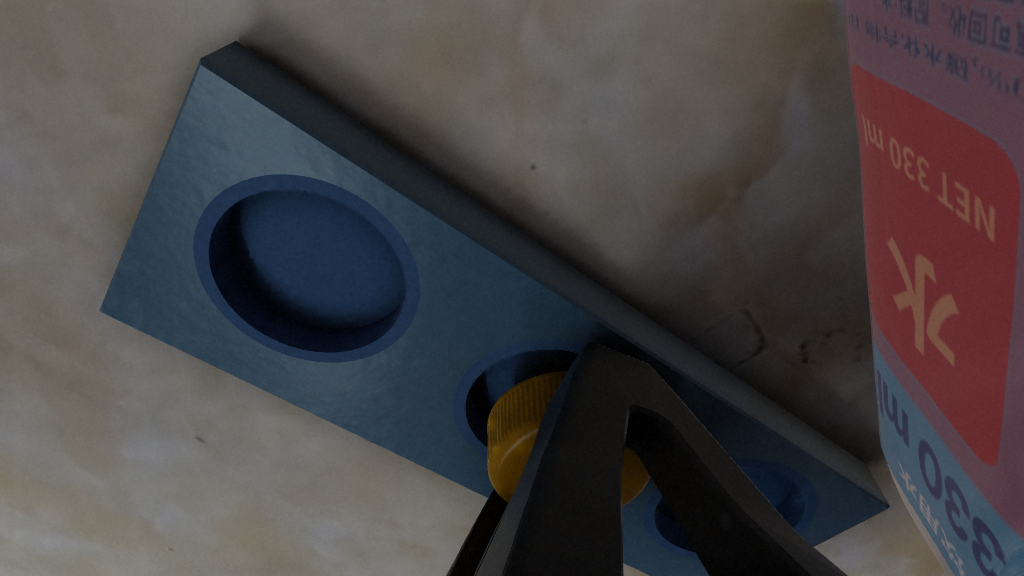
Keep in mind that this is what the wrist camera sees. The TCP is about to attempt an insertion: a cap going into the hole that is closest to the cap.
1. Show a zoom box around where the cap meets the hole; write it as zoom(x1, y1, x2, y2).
zoom(390, 180, 780, 570)
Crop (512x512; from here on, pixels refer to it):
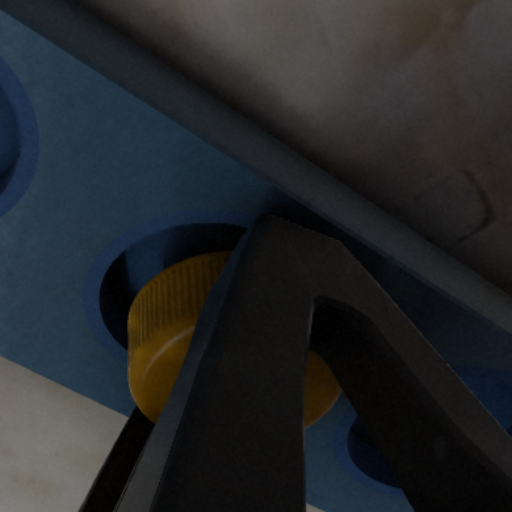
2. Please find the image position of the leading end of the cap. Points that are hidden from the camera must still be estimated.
(231, 323)
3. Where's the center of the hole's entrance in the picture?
(208, 306)
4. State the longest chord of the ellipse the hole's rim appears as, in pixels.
219
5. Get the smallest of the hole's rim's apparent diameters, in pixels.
153
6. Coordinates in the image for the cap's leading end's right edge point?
(335, 319)
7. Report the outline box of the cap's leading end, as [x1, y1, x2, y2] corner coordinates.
[127, 249, 335, 387]
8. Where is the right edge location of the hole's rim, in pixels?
(318, 303)
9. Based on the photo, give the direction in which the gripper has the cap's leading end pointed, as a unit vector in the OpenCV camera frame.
[0.00, -0.59, 0.81]
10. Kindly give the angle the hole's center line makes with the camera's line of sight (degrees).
47
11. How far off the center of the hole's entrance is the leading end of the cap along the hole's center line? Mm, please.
1 mm
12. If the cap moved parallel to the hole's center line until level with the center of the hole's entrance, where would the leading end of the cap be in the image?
(230, 317)
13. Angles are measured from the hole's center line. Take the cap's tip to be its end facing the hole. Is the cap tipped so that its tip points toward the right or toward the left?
Its tip points toward the left.
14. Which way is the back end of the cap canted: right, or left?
It's canted right.
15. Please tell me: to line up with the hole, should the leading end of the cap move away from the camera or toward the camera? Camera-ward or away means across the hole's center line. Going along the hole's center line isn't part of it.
toward
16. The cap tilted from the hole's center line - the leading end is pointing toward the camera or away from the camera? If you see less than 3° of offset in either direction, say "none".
none
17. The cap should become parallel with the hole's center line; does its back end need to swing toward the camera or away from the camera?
toward
